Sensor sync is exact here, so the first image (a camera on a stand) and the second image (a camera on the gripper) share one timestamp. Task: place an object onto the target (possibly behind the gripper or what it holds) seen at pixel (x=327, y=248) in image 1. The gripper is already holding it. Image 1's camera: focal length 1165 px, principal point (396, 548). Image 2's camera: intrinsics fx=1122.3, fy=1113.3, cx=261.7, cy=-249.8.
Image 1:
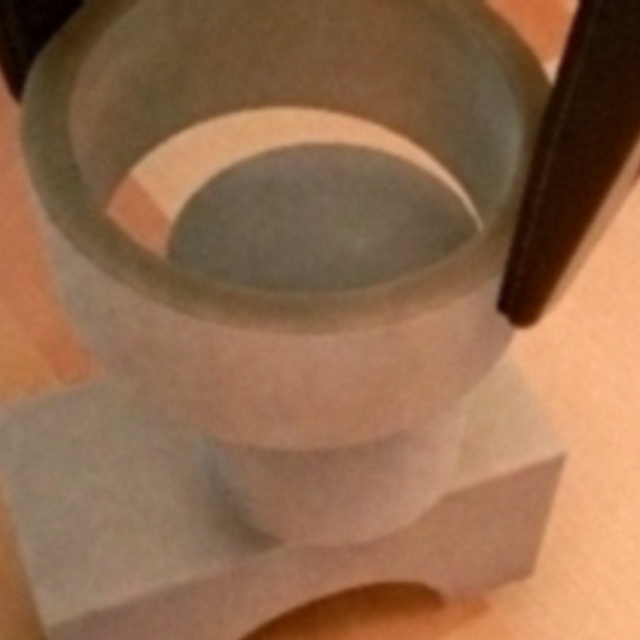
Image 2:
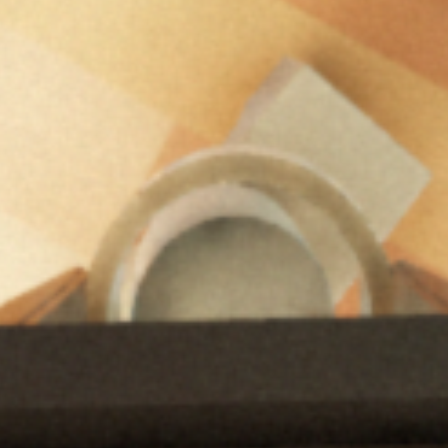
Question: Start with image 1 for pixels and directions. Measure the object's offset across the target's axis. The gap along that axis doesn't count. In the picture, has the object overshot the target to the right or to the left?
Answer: It has overshot to the left.
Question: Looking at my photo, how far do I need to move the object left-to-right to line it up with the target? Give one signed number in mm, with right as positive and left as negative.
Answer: +2.7 mm
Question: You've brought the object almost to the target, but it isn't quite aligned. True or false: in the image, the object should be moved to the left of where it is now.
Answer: False
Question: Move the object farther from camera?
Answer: Yes
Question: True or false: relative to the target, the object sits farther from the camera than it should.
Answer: False
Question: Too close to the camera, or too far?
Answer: Too close.
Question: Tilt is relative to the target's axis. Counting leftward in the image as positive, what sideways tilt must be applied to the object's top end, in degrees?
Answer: 2°
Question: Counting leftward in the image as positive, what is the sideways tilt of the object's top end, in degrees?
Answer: -2°
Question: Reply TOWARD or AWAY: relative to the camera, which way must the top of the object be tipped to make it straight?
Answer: AWAY
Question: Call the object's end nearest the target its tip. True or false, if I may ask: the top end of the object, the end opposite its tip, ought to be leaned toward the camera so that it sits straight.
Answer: False
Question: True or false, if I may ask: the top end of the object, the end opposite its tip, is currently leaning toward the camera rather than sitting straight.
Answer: True
